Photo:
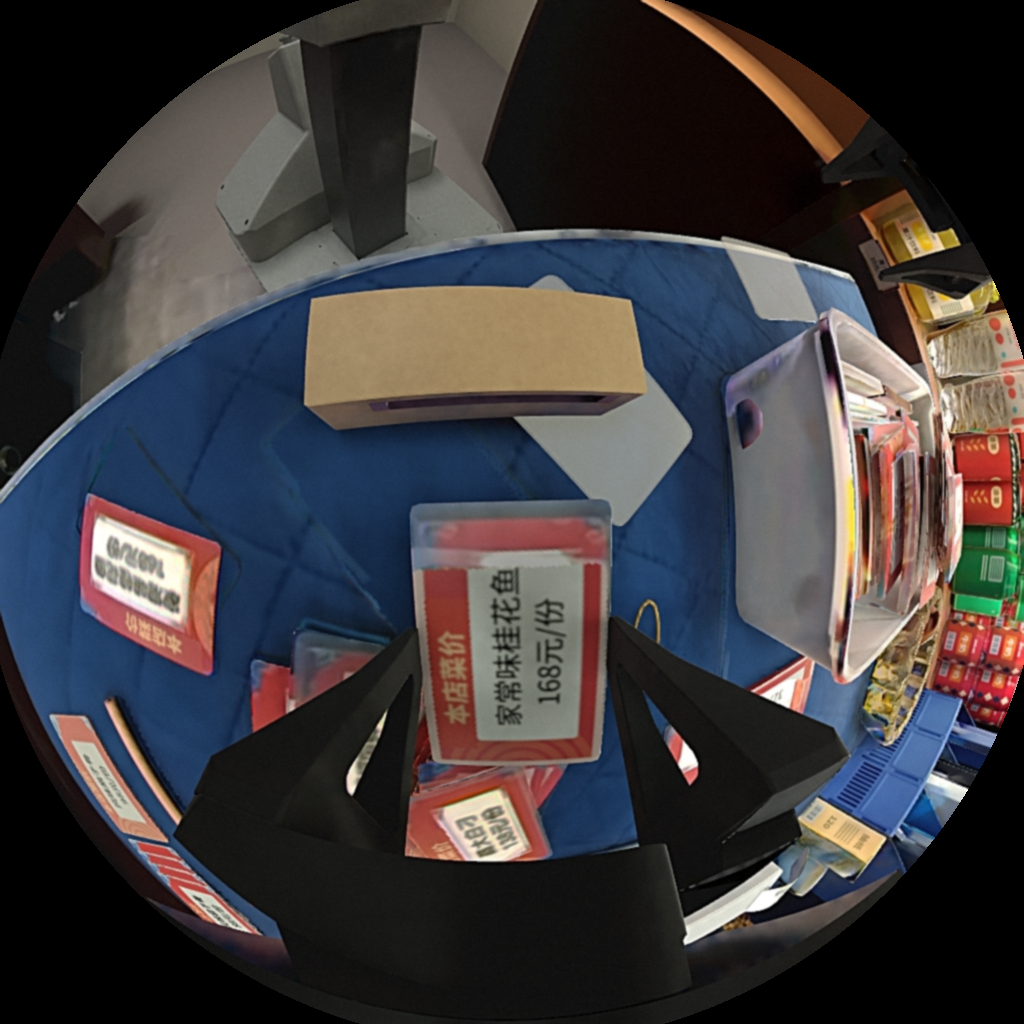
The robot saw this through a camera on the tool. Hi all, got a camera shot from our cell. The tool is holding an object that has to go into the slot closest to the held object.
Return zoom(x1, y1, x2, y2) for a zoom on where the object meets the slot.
zoom(160, 310, 670, 820)
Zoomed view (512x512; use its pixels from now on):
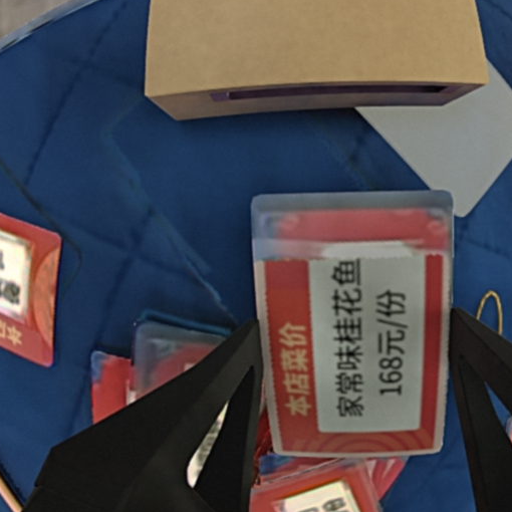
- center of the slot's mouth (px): [341, 89]
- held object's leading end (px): [351, 191]
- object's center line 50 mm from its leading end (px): [355, 352]
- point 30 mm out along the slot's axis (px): [350, 192]
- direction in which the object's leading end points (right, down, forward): [-0.02, -1.00, -0.03]
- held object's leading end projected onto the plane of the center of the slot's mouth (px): [342, 92]
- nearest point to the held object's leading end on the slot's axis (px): [350, 191]

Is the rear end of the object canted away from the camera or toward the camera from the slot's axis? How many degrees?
toward, 1°

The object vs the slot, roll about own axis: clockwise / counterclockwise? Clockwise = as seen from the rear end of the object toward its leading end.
counterclockwise

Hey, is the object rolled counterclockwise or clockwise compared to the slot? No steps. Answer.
counterclockwise

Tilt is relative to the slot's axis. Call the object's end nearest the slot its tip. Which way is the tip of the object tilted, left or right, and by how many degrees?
Right, 4 degrees

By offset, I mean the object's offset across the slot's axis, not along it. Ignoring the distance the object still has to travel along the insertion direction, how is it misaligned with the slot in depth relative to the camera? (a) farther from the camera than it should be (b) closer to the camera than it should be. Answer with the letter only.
a
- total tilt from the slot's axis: 4°
